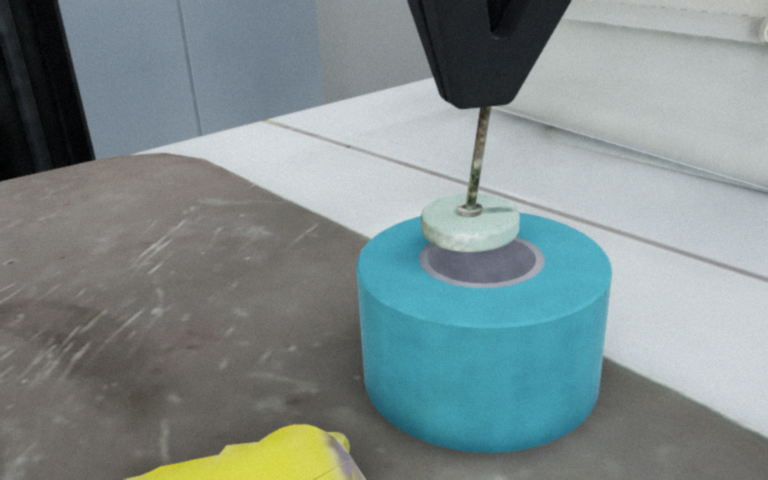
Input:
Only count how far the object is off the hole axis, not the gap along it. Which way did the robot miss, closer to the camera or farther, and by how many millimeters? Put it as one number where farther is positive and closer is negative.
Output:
+3.4 mm
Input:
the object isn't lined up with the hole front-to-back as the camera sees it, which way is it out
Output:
back, away from the camera
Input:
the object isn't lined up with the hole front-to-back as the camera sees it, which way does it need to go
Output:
forward, toward the camera
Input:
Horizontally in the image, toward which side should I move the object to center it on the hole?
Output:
The right.
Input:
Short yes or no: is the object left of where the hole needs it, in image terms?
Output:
Yes
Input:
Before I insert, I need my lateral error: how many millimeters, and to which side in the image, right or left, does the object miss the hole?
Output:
2.8 mm, left
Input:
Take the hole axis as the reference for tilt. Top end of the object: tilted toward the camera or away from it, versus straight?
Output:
Toward
